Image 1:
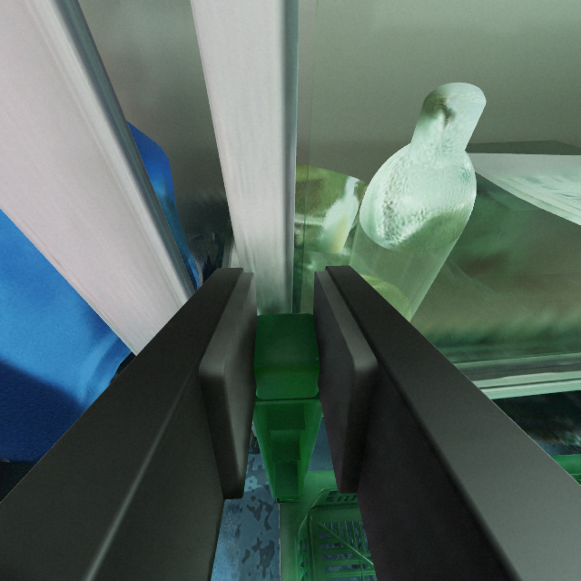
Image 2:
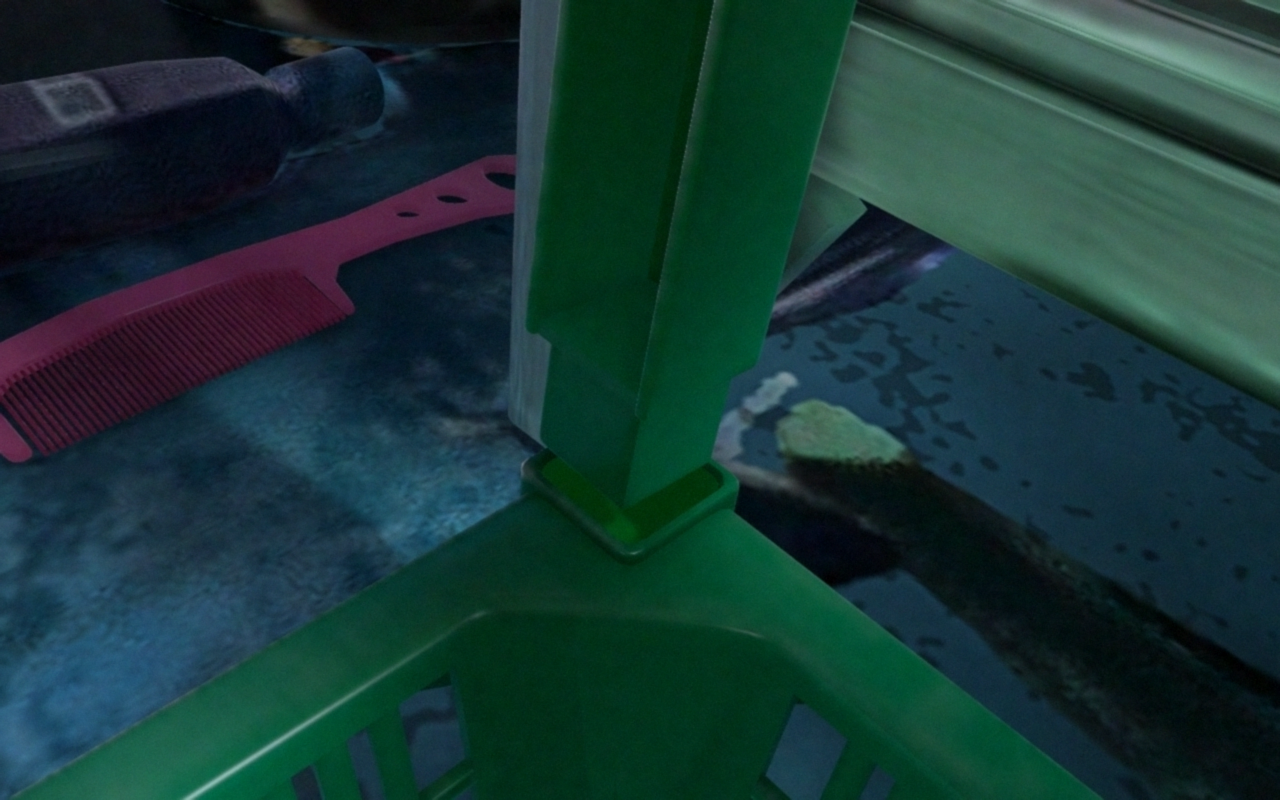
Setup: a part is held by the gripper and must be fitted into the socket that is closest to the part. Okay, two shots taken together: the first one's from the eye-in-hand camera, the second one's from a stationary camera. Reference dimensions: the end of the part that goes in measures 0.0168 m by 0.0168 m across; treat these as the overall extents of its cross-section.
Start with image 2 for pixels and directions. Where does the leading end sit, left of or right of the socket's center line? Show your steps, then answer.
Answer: Leading end at [624, 453], socket at [631, 472]
Gap along the axis ≈ 1.5 mm
Pushed straight in, it lands at [623, 461]
Its miss has a component of 9.7 px left
Scale that way ≈ 7.68 px/mm
Offset = 9.7 / 7.68 = 1.3 mm
So: Left
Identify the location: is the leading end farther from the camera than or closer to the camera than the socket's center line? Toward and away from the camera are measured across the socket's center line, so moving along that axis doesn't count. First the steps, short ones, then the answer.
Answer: Leading end at [624, 453], socket at [631, 472]
Gap along the axis ≈ 1.5 mm
Pushed straight in, it lands at [623, 461]
Its miss has a component of 9.9 px farther from the camera
Scale that way ≈ 5.33 px/mm
Offset = 9.9 / 5.33 = 1.9 mm
So: Farther
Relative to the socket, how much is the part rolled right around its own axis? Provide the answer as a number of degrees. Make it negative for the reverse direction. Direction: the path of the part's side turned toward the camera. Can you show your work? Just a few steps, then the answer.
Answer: Across its leading end, its midline runs from [581, 418] to [669, 489]
Matched to the socket, that would run from [581, 418] to [670, 489]
So it's rolled about 1° left
So: -1
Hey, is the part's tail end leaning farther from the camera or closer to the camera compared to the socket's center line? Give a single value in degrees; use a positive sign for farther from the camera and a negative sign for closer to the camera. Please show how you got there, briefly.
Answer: Leading end at [624, 453]
50 mm back along its center line: [693, 89]
If it were straight, that would be at [670, 94]
The difference has a component of 9.0 px farther from the camera
At about 4.28 px/mm, that's 9.0 / 4.28 = 2.1 mm
Its tail end leans asin(2.1 / 50) = 2° that way, so its leading end points closer to the camera
So: 2
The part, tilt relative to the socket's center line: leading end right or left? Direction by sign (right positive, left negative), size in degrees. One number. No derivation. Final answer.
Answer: -3
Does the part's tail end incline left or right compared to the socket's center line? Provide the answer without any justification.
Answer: Right
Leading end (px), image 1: [286, 484]
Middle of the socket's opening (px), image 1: [289, 485]
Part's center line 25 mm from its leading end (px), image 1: [286, 477]
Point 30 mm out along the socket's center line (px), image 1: [289, 480]
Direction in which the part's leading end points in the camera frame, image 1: [-0.01, 0.74, 0.67]
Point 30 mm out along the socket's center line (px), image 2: [657, 281]
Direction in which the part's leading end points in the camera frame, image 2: [-0.15, 0.77, 0.61]
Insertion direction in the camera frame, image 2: [-0.10, 0.76, 0.65]
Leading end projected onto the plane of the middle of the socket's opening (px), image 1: [286, 484]
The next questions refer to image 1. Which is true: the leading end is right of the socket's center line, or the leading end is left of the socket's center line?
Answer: Left
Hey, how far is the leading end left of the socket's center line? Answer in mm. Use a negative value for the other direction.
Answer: 2.2
